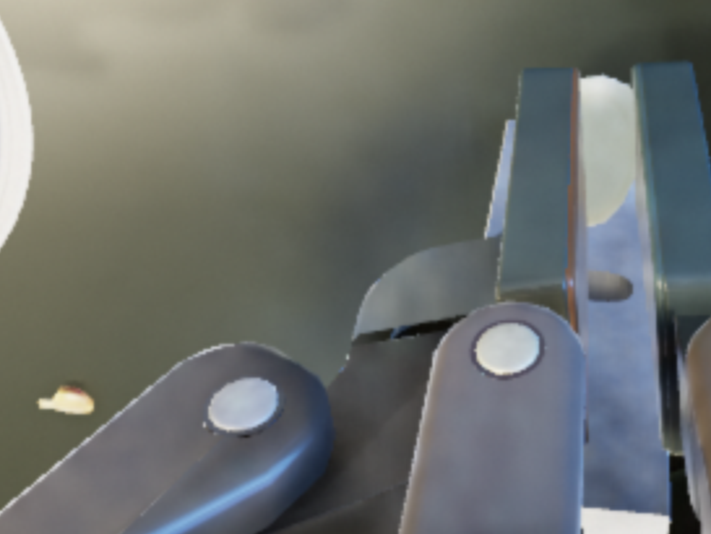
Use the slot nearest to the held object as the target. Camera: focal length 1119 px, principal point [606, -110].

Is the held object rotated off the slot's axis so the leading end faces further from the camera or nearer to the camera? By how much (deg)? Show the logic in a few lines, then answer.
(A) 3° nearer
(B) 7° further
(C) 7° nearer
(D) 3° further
Leading end at [584, 225]
20 mm back along its center line: [601, 82]
If it were straight, that would be at [599, 93]
The difference has a component of 12.3 px further from the camera
At about 5.41 px/mm, that's 12.3 / 5.41 = 2.3 mm
Its rear end leans asin(2.3 / 20) = 7° that way, so its leading end points nearer to the camera
=> C

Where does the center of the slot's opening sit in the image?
[577, 283]

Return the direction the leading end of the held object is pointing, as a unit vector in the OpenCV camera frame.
[-0.10, 0.93, 0.36]

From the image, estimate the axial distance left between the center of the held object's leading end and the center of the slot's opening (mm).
8.9 mm

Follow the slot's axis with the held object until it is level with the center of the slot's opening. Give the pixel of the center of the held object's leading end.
[578, 278]
